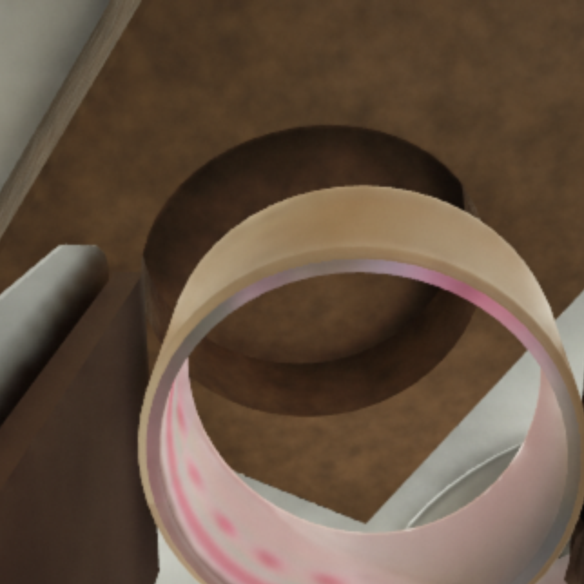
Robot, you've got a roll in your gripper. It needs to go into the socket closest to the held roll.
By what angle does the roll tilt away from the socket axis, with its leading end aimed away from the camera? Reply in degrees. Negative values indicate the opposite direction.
18

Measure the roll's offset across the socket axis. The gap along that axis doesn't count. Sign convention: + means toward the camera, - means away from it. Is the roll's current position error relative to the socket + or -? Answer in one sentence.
The error is +.

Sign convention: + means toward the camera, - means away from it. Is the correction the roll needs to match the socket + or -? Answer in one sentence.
The correction is -.

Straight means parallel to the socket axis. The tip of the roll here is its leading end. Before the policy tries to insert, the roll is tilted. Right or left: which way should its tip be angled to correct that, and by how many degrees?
Left, 7 degrees

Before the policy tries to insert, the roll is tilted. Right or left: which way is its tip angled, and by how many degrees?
Right, 7 degrees

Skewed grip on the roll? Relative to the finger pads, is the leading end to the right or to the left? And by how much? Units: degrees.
0°
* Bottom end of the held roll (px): (361, 380)
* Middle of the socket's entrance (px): (315, 286)
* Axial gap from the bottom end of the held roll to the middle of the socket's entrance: 29.6 mm
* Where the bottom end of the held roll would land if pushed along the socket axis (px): (313, 196)
